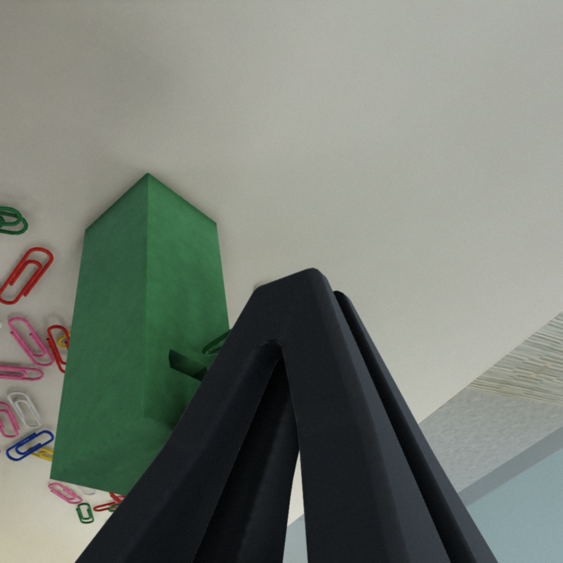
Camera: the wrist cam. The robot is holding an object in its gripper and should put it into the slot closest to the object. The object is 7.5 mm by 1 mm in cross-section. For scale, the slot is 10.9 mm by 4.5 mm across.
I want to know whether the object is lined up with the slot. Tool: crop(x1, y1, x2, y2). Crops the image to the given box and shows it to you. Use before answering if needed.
crop(150, 310, 250, 410)
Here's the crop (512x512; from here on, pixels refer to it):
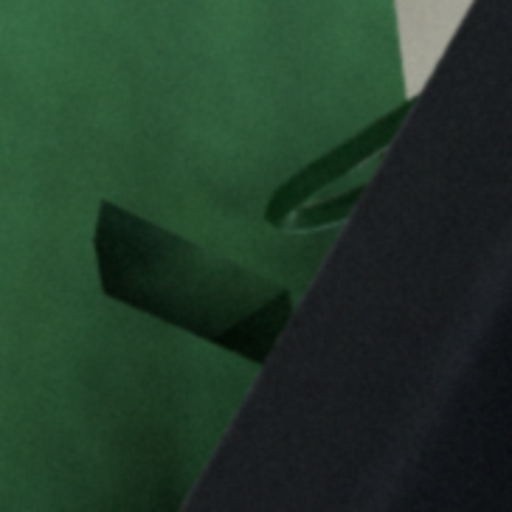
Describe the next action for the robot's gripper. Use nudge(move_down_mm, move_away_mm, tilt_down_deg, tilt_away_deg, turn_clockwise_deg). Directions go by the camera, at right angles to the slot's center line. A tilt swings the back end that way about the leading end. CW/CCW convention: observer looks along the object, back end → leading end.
nudge(0.2, -3.7, -1, -2, 27)
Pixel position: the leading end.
(285, 225)
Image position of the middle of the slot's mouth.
(199, 290)
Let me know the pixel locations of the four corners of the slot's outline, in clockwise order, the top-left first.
(92, 194), (295, 292), (303, 383), (94, 289)
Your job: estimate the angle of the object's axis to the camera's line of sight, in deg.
59°
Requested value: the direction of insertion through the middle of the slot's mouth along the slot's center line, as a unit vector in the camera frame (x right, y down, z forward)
[-0.76, 0.53, 0.38]
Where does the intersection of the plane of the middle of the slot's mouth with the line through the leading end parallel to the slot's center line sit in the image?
(242, 254)
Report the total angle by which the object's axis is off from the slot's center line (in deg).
3°
